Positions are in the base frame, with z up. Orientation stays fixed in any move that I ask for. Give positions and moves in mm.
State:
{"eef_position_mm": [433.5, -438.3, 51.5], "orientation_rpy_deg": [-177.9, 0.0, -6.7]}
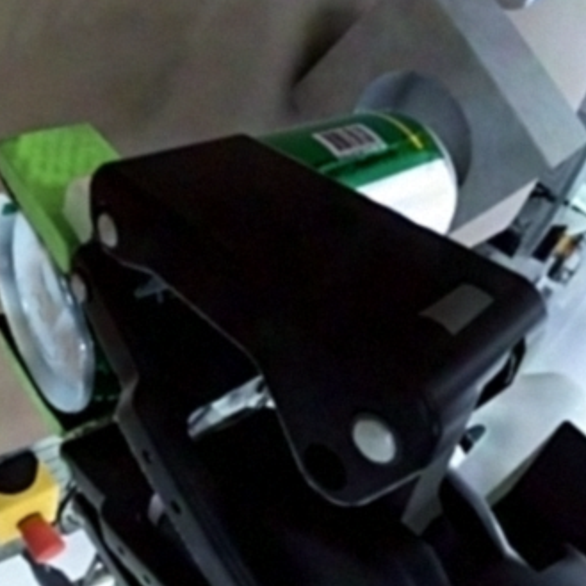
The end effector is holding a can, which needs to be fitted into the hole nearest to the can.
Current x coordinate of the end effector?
433.5 mm
